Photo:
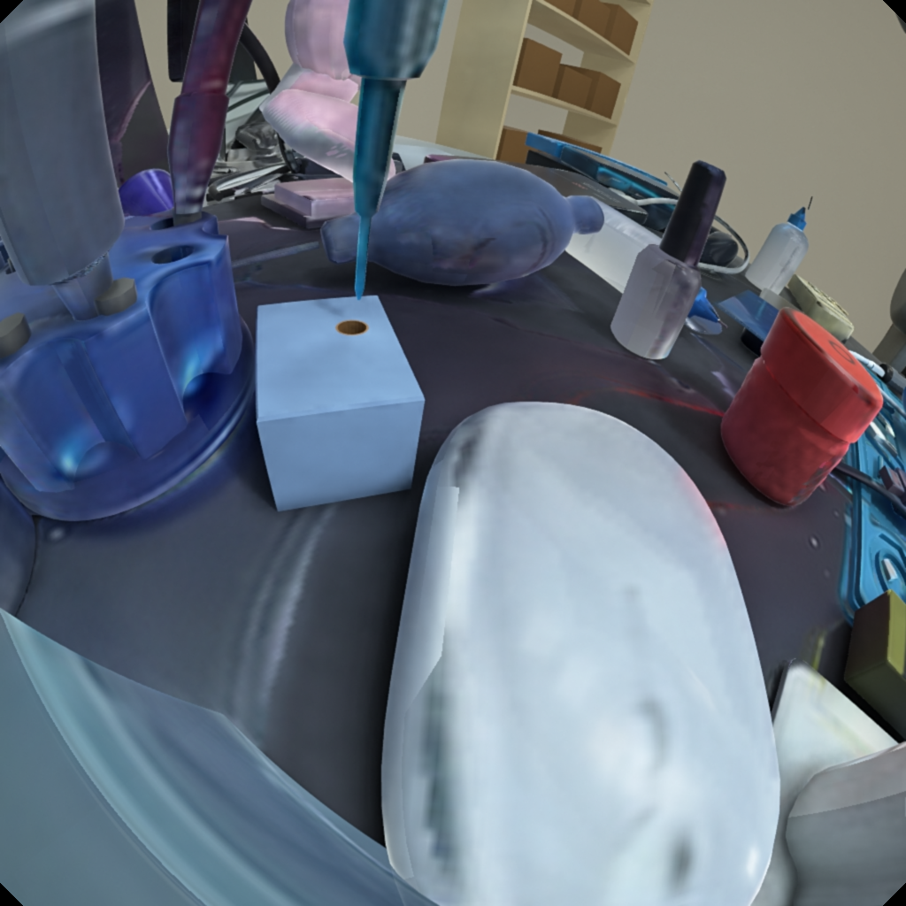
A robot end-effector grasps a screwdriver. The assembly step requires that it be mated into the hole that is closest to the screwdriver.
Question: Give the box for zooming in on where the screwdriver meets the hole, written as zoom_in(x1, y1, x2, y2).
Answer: zoom_in(280, 180, 480, 380)
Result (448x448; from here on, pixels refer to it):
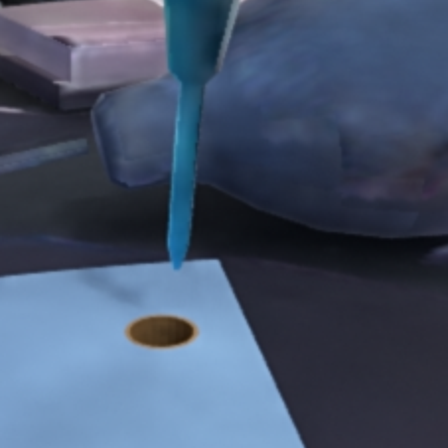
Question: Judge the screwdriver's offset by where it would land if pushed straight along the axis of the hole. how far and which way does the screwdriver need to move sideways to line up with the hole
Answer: 1 mm left
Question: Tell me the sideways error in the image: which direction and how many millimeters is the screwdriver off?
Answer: Right, 1 mm
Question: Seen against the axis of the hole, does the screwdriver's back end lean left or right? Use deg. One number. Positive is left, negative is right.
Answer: -0.6
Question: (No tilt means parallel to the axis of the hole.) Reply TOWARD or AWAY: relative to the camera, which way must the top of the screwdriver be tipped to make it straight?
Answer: AWAY
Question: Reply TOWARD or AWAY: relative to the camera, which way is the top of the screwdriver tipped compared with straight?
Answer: TOWARD
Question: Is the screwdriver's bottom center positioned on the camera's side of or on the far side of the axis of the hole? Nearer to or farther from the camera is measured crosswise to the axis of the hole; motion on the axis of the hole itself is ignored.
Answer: Far side
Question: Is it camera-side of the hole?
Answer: No.
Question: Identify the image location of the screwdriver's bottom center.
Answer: x=176, y=268
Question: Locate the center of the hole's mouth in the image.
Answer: x=161, y=331
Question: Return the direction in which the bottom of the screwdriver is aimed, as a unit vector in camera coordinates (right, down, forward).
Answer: [-0.19, 0.59, 0.79]
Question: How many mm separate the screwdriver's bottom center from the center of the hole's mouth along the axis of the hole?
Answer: 5 mm
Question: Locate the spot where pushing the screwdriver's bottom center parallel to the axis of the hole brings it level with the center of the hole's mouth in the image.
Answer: x=174, y=321
